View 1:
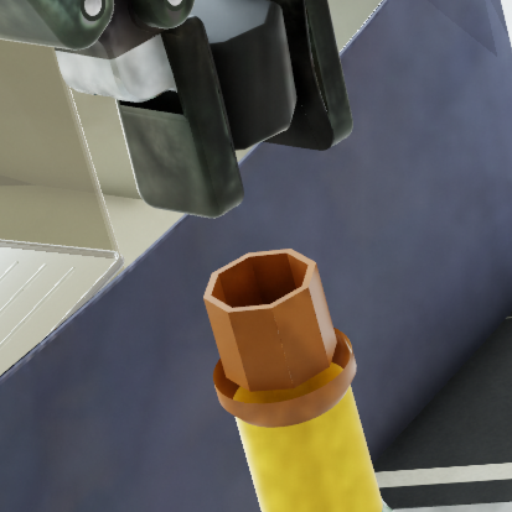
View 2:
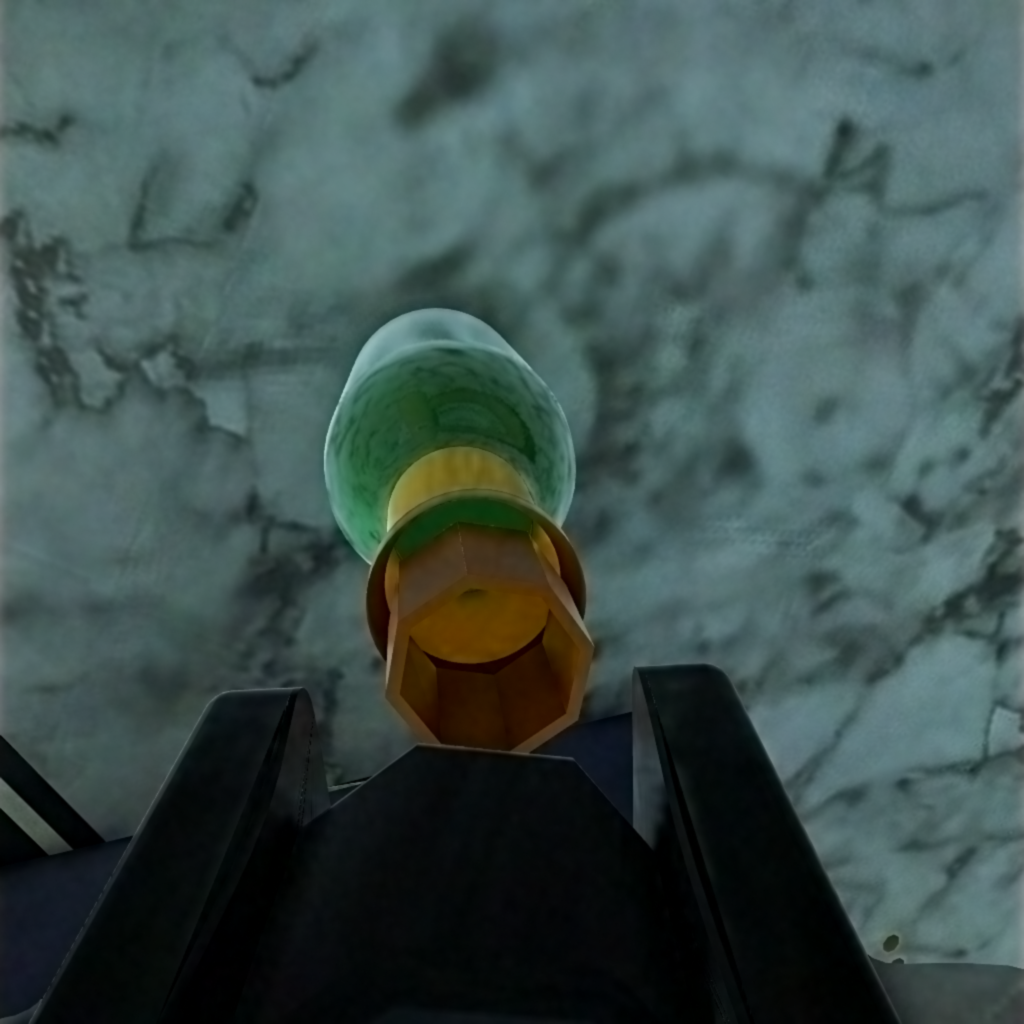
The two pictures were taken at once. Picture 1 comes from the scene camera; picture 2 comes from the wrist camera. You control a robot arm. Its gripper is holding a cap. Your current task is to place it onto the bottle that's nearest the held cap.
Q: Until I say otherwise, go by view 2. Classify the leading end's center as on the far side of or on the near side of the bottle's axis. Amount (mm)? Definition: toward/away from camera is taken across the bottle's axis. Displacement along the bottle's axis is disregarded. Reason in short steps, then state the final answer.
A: View 2: leading end at (475,897), bottle at (490,672)
View 1: leading end at (227,124), bottle at (259,280)
Let g be the gap along the axis, d the offset away from view 2's camera, and s the offset to the right in view 2
s ≈ -4.0 mm
In view 2 it looks 15.2 mm out along the axis: 0.45 g + 0.89 d + 0.04 s = 15.2
In view 1 it looks 29.0 mm out along the axis: 0.86 g + 0.36 d - 0.35 s = 29.0
Solving: g = 31.5 mm, d = 1.3 mm
So: 1.3 mm to the far side
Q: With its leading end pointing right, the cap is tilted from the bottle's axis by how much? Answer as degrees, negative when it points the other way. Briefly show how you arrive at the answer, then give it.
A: Leading end at (475,897)
10 mm back along its center line: (472,1009)
If it were straight, that would be at (487,1010)
The difference has a component of 14.4 px left
At about 16.69 px/mm, that's 14.4 / 16.69 = 0.9 mm
Its back end leans asin(0.9 / 10) = 5° that way, so its leading end points right
So: 5
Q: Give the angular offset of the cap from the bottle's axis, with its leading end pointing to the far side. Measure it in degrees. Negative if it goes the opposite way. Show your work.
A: Leading end at (475,897)
10 mm back along its center line: (472,1009)
If it were straight, that would be at (487,1010)
The difference has a component of 3.0 px to the near side
At about 13.26 px/mm, that's 3.0 / 13.26 = 0.2 mm
Its back end leans asin(0.2 / 10) = 1° that way, so its leading end points to the far side
So: 1
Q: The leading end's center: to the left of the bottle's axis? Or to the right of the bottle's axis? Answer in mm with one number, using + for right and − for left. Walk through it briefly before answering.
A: Leading end at (475,897), bottle at (490,672)
Gap along the axis ≈ 31.4 mm
Pushed straight on, it lands at (453,690)
Its miss has a component of 39.3 px left
Scale that way ≈ 9.74 px/mm
Offset = 39.3 / 9.74 = 4.0 mm
So: -4.0
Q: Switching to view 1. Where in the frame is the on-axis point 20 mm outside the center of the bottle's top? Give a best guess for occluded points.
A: (234,189)
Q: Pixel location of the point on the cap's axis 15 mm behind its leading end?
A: (214,51)
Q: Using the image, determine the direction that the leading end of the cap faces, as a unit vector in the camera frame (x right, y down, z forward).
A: [0.18, 0.88, 0.45]
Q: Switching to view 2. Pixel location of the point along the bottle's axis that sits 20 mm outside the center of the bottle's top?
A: (512,781)
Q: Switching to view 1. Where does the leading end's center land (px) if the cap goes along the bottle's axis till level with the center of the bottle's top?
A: (266,267)
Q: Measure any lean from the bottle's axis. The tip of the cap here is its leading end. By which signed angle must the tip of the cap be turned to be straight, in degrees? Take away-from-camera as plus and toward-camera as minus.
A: +3°
